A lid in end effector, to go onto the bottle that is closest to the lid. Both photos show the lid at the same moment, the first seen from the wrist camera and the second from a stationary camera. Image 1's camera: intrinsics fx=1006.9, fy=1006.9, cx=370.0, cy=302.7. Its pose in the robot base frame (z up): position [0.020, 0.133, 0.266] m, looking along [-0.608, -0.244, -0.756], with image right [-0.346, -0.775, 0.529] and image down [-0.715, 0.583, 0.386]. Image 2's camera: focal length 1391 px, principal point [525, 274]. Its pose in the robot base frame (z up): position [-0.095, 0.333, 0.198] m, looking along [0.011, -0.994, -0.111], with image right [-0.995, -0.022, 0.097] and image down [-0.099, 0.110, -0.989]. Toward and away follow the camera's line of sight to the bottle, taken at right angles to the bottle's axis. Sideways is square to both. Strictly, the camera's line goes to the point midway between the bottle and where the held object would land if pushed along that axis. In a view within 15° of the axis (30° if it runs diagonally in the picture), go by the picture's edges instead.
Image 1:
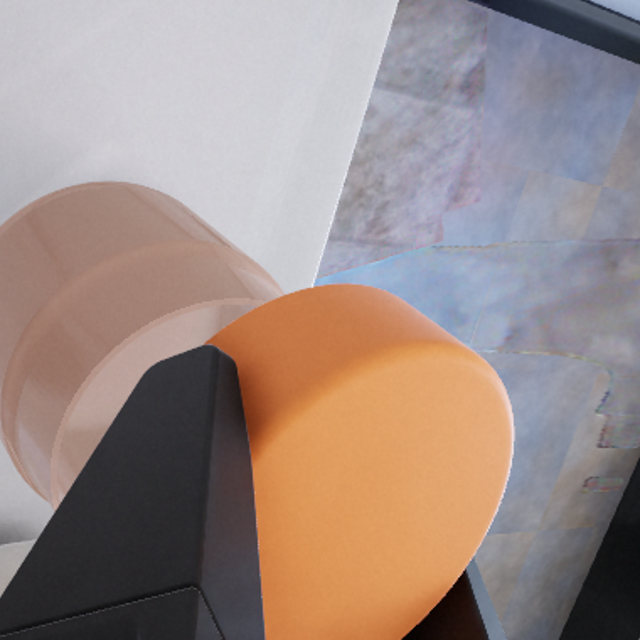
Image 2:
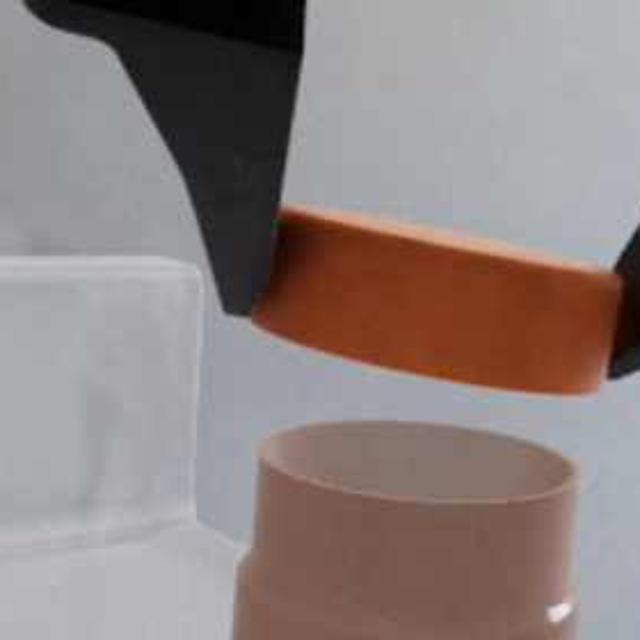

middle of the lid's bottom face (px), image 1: [290, 460]
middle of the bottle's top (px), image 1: [209, 444]
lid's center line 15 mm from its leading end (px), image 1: [352, 520]
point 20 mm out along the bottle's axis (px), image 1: [268, 515]
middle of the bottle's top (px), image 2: [421, 456]
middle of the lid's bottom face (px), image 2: [427, 350]
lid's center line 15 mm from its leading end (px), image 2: [446, 256]
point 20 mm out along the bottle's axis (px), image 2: [432, 327]
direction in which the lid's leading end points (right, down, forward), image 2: [-0.20, 0.98, 0.06]
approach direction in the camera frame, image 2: [-0.10, 0.99, 0.11]
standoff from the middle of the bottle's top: 15.1 mm
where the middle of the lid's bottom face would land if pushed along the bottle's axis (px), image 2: [419, 445]
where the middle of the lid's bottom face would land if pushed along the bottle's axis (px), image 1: [244, 411]
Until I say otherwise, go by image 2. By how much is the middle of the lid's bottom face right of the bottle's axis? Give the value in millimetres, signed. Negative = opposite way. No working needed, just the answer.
-0.5
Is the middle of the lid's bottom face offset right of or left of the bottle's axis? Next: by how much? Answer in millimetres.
left, 0.5 mm
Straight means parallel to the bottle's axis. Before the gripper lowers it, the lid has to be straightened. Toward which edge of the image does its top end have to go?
Left
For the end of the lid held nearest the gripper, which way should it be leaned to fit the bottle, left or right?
left
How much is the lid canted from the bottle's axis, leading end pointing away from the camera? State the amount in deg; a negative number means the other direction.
-3
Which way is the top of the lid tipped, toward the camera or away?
away
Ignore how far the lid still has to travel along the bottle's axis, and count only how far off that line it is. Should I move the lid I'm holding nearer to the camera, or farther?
I should move it nearer.
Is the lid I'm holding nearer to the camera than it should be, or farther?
It's farther than it should be.
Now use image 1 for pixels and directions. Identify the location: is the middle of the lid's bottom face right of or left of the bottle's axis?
right
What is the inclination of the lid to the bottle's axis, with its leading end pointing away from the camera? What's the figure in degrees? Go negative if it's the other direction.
-6
